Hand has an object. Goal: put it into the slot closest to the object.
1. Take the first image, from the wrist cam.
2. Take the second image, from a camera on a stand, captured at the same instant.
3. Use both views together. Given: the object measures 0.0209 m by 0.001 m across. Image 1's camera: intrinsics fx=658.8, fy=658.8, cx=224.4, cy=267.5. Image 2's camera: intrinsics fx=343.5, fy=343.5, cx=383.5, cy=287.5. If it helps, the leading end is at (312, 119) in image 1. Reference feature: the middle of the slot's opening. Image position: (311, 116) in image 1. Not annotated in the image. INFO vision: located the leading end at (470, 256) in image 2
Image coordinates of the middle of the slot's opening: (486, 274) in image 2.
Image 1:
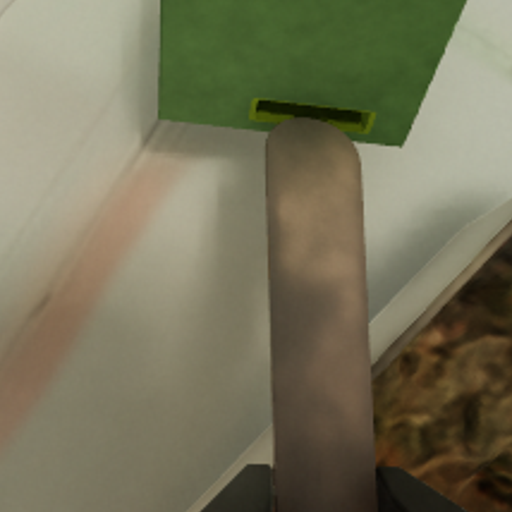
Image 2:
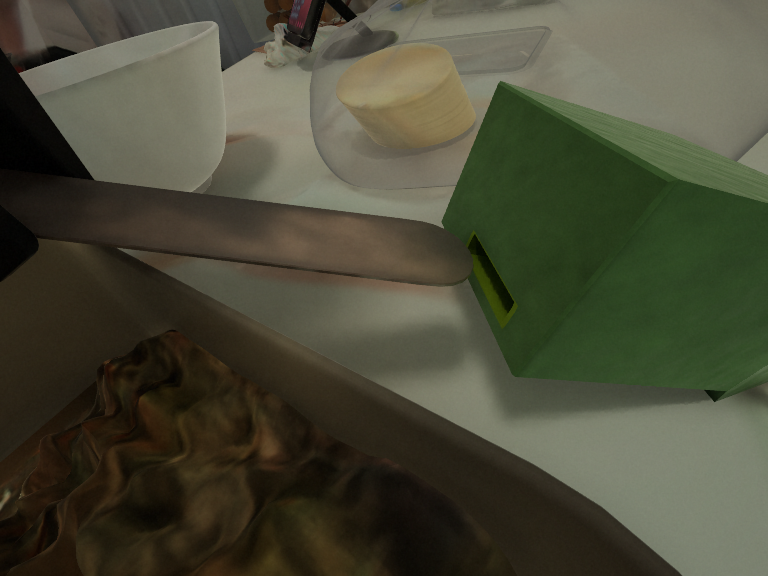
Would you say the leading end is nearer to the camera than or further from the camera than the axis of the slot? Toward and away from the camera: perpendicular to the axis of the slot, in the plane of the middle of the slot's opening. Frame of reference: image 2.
nearer
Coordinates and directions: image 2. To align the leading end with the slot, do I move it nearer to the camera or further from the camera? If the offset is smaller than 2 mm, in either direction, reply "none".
none
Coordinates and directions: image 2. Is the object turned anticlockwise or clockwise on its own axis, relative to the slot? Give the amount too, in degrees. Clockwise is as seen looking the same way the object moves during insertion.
5° clockwise
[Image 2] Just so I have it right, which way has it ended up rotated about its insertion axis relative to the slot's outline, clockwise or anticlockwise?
Clockwise
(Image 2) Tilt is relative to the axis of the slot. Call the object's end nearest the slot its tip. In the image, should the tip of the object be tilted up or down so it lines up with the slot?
down
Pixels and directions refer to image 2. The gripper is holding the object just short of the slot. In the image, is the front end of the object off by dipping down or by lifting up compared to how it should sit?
up
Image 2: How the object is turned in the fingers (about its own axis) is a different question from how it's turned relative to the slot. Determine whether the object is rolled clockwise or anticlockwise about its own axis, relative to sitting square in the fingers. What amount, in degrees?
13° clockwise
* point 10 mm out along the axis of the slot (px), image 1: (312, 147)
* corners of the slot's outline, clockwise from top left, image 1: (257, 99), (371, 112), (363, 132), (254, 119)
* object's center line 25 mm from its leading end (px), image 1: (315, 208)
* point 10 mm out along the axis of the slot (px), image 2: (446, 268)
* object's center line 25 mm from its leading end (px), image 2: (360, 242)
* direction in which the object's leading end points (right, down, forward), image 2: [0.97, 0.09, 0.24]
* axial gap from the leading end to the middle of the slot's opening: 5 mm
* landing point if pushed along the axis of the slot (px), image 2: (492, 259)
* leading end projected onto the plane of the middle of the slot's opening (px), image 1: (311, 103)
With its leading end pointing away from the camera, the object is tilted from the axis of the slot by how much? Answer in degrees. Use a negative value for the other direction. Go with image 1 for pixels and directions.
-2
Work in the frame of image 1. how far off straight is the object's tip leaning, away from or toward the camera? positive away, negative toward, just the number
-2°
